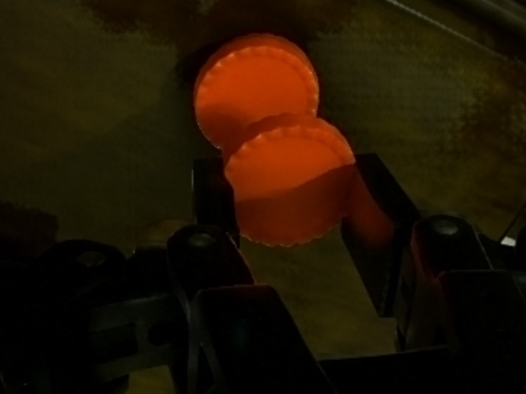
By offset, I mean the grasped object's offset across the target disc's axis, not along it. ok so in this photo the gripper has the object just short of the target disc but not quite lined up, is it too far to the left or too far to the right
too far to the right
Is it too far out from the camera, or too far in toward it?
Too far out from the camera, 6 mm.
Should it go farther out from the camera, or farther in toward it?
Farther in toward the camera, 6 mm.
